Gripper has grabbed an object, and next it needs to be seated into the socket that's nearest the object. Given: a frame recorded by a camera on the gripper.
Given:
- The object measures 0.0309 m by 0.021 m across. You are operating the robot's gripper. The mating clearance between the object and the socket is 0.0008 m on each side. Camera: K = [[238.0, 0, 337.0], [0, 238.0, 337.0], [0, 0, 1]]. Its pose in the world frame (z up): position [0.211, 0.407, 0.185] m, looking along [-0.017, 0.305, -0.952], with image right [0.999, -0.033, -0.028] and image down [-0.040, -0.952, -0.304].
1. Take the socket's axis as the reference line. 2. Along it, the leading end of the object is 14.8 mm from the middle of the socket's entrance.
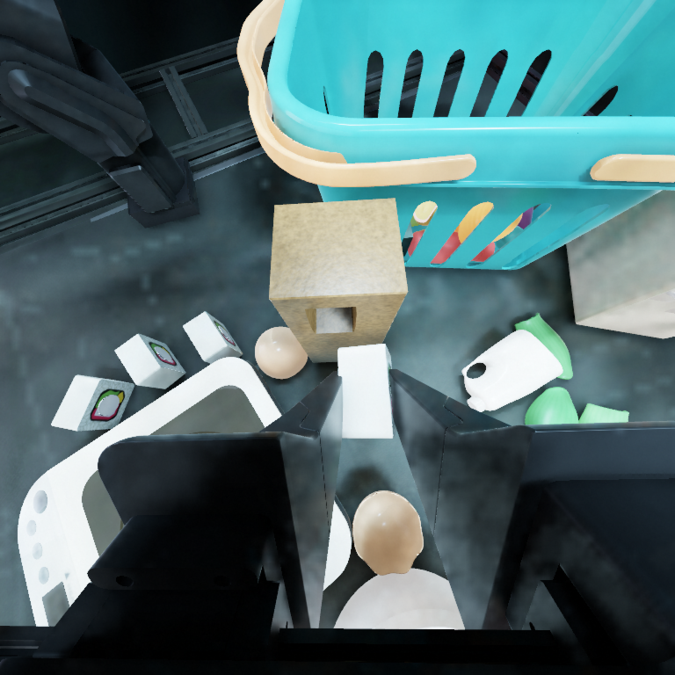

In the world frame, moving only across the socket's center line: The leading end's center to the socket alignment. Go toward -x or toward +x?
-x

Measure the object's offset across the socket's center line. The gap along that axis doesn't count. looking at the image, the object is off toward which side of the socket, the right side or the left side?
the right side

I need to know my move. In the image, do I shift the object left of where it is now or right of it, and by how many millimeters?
Left of it, 15.5 mm

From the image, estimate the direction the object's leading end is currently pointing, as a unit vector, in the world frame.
[0.00, 1.00, 0.05]

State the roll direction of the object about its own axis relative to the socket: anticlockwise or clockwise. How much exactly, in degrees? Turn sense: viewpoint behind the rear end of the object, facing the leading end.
14° anticlockwise

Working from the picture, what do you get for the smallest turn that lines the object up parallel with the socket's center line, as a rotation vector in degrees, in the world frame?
[-3, 0, 0]

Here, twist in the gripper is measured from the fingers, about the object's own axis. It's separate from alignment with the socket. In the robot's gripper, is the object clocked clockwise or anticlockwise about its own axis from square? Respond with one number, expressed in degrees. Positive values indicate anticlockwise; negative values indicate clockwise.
13

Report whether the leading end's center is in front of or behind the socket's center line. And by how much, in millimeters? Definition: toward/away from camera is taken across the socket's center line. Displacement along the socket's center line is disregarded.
3.1 mm behind

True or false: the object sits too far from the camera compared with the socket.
True

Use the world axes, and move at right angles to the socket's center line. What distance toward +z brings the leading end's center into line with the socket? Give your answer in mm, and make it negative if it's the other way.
2.5

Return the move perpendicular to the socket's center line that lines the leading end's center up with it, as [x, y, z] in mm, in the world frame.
[-15.6, 0.0, 2.5]

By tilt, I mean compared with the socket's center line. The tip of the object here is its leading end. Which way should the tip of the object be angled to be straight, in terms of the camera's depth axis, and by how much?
Away from the camera, 3°

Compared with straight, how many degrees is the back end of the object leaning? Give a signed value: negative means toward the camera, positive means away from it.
+3°

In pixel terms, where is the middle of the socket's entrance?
(332, 322)

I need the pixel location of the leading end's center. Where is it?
(366, 351)

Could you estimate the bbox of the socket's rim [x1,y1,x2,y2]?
[303, 306, 357, 333]

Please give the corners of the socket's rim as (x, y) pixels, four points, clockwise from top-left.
(303, 309), (357, 306), (355, 331), (313, 333)

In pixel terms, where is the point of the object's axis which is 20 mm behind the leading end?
(369, 395)

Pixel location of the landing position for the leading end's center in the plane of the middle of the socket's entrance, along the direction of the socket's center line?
(364, 322)

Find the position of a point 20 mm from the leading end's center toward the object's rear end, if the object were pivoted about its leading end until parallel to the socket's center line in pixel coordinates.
(369, 395)

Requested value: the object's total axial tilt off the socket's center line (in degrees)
3
